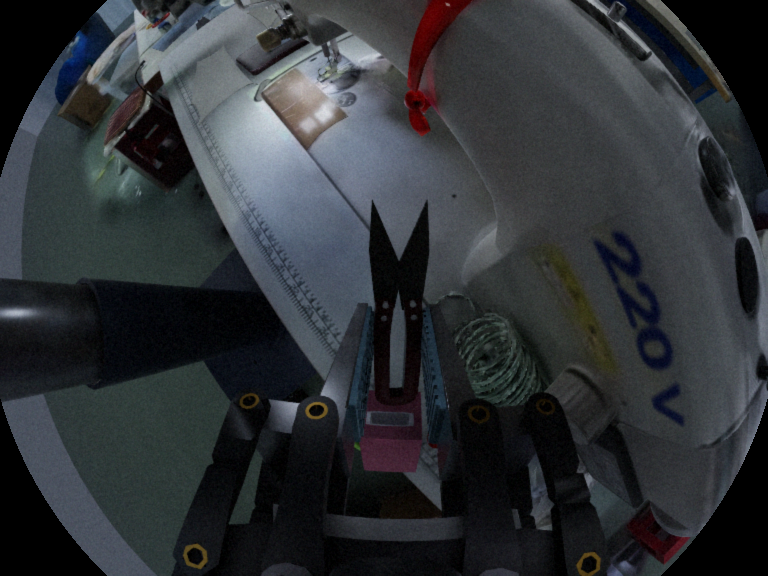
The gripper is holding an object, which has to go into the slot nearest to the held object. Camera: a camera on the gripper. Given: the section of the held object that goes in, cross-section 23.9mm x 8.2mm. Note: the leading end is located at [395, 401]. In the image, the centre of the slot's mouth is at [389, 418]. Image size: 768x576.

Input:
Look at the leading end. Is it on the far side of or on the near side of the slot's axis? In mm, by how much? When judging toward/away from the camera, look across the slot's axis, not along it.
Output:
Near side, 0.1 mm

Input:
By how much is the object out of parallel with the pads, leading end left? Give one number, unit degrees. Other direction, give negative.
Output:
0.2

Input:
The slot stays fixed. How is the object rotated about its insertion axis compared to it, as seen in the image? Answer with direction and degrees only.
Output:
counterclockwise 6.9 degrees

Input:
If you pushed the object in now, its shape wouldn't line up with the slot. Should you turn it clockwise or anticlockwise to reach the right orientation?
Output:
Turn it clockwise.

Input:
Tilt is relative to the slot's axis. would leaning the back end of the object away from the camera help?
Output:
no

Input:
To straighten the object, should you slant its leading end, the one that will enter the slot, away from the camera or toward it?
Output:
away

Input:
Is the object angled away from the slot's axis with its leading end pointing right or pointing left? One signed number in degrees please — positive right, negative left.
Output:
-0.3
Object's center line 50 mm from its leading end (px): [397, 331]
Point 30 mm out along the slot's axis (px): [390, 390]
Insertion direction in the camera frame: [0.01, 0.87, 0.49]
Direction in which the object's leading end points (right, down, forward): [0.00, 0.91, 0.42]
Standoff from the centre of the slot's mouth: 19.7 mm
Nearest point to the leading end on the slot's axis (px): [390, 400]
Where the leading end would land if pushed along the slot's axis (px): [395, 419]
